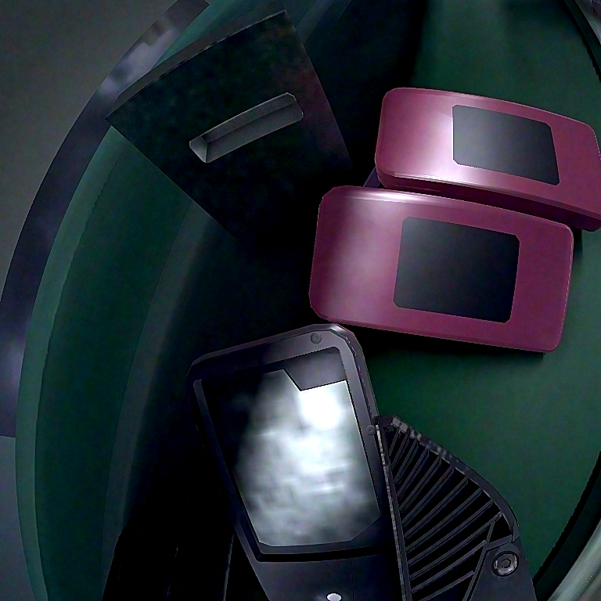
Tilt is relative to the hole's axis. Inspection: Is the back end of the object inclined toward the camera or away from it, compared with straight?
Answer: The back end is inclined 15° away from the camera.

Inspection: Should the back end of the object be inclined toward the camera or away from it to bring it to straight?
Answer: The back end should be inclined 15° toward the camera.

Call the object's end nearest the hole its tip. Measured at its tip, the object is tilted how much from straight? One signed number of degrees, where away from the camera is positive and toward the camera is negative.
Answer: -15°

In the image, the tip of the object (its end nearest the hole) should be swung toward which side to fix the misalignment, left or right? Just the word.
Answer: right

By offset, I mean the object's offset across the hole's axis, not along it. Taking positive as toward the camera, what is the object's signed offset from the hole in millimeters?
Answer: -4.3 mm
